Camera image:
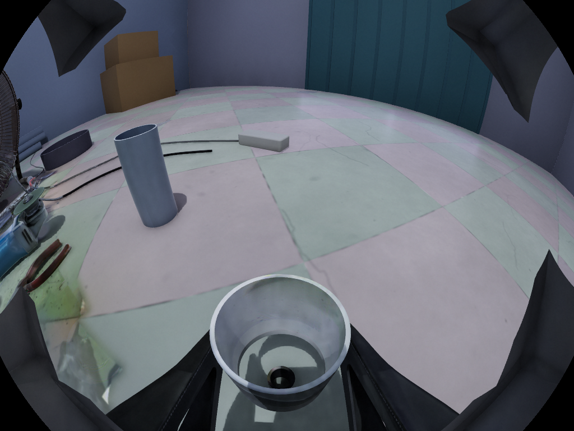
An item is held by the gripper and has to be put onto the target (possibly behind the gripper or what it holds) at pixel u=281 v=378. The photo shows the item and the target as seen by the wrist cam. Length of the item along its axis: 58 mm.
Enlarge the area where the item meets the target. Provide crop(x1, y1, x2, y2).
crop(210, 290, 340, 420)
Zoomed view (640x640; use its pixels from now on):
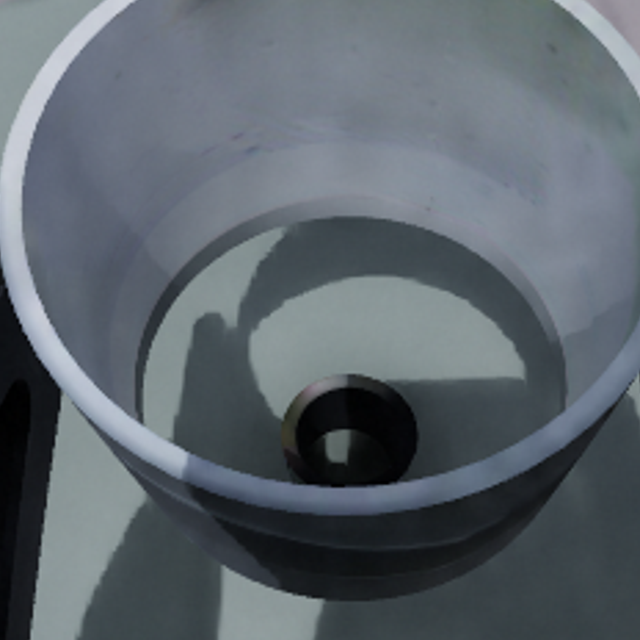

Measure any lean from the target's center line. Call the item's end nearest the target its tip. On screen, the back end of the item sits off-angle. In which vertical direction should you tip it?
Down

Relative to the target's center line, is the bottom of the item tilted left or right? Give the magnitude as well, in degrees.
right, 1 degree

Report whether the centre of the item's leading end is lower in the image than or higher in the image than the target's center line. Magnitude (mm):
higher, 3 mm

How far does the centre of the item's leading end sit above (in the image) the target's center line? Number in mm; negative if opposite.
3

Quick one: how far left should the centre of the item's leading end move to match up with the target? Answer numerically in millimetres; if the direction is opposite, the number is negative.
0

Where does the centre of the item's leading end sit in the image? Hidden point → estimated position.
(350, 391)

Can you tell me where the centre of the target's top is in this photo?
(349, 434)

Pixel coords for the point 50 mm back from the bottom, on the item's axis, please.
(344, 219)

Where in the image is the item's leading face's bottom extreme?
(348, 601)

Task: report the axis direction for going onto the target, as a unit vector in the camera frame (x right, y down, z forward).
[-0.03, 0.79, 0.62]

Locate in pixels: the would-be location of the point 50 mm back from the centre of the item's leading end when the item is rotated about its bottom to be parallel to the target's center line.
(358, 270)

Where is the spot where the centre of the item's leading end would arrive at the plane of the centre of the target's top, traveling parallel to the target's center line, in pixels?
(349, 414)
